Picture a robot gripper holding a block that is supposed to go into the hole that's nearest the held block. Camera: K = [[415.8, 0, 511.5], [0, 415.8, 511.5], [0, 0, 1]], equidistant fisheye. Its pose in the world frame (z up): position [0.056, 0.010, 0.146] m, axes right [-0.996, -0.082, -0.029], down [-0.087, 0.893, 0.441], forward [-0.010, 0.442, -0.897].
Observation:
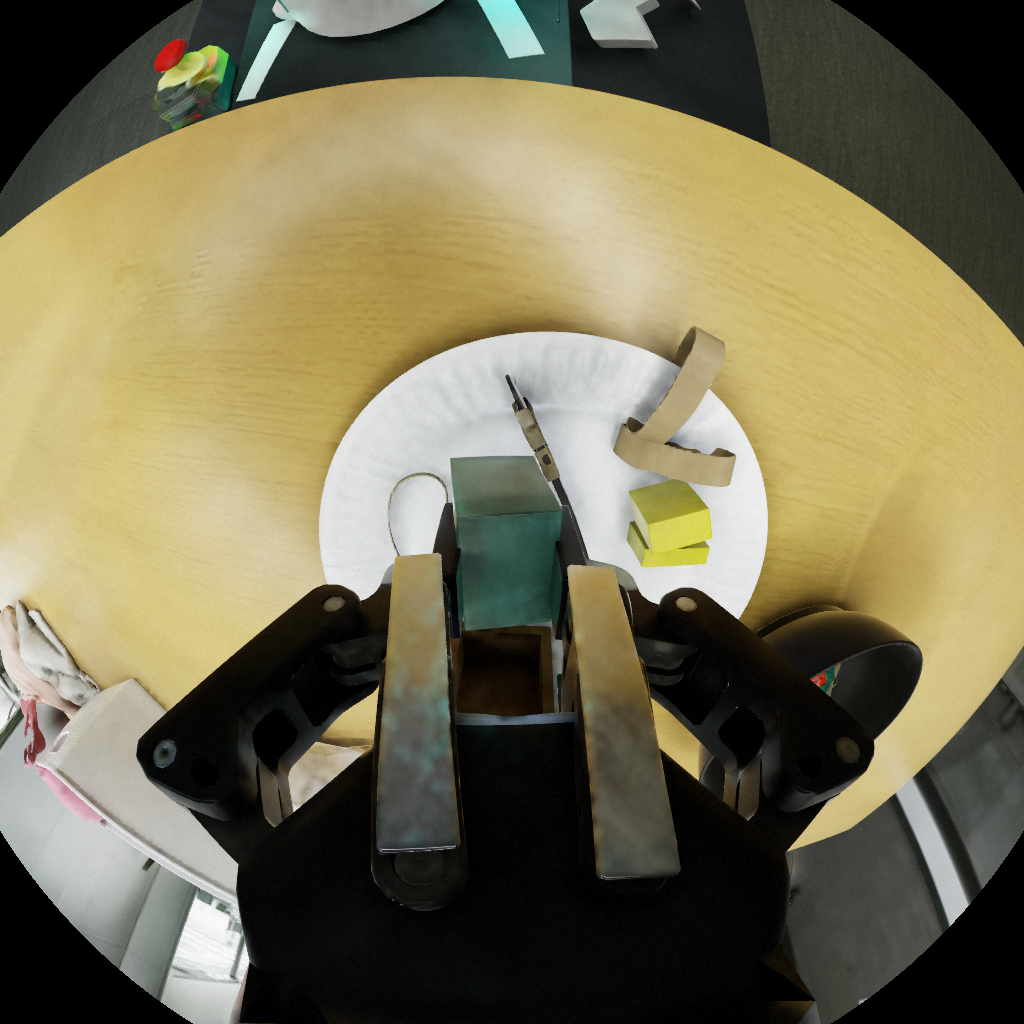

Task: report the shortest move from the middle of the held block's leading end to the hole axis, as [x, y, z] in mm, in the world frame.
[-0.5, 0.0, 22.5]

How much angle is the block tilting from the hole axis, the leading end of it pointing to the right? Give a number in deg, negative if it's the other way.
0

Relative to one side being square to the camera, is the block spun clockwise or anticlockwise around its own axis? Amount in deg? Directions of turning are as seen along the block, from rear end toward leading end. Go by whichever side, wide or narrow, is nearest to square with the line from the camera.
Anticlockwise, 8°

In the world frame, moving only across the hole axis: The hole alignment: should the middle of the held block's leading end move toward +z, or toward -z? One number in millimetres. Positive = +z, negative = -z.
22.5

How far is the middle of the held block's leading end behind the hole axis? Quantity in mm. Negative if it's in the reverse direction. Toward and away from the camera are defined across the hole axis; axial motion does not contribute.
22.4

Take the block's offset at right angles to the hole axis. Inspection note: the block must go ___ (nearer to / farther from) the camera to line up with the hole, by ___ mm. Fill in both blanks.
Nearer to, 22.4 mm

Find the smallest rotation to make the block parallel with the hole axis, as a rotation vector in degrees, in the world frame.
[3, 0, 0]

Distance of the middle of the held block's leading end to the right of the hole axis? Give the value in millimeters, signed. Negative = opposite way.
0.8

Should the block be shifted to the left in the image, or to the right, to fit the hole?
It should be shifted to the left.

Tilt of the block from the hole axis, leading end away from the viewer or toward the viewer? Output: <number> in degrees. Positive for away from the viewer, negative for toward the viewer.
3

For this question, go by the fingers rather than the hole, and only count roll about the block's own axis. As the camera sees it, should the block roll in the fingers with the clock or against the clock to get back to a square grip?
with the clock

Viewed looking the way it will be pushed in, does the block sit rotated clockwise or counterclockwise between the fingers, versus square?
counterclockwise

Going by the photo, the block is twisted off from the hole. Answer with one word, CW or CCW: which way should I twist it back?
CW

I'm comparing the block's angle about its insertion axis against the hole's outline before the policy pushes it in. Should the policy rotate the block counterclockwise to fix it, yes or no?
No.

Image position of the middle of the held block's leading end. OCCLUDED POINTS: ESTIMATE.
(499, 589)

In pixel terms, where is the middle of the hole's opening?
(497, 672)

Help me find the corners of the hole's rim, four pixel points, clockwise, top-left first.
(461, 630), (541, 634), (543, 722), (444, 717)

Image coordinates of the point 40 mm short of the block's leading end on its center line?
(500, 480)

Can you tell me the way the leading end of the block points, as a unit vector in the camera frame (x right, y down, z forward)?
[-0.02, 0.87, 0.49]

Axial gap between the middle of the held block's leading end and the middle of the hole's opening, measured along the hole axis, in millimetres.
16.5 mm

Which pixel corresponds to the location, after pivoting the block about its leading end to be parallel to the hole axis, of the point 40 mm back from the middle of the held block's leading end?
(500, 477)

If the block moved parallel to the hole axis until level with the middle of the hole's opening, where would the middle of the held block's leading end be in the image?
(499, 626)
